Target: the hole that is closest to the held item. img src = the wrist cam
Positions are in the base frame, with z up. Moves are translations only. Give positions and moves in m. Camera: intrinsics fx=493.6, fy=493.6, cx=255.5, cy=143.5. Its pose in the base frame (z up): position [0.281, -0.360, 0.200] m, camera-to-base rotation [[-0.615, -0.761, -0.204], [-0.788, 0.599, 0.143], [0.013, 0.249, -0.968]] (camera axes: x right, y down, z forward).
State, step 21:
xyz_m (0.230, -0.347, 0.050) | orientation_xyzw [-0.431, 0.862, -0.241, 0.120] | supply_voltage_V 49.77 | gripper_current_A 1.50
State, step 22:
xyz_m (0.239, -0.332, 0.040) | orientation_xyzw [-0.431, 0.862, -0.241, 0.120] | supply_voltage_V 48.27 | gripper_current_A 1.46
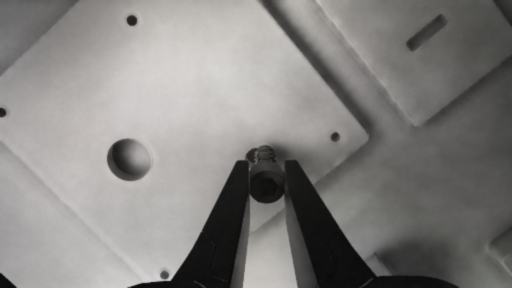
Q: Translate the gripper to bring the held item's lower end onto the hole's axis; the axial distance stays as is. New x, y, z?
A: (0.239, -0.328, 0.040)
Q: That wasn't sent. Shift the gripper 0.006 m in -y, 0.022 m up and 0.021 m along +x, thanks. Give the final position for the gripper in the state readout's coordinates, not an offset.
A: (0.260, -0.338, 0.062)
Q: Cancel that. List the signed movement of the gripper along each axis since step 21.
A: (0.009, 0.015, -0.010)
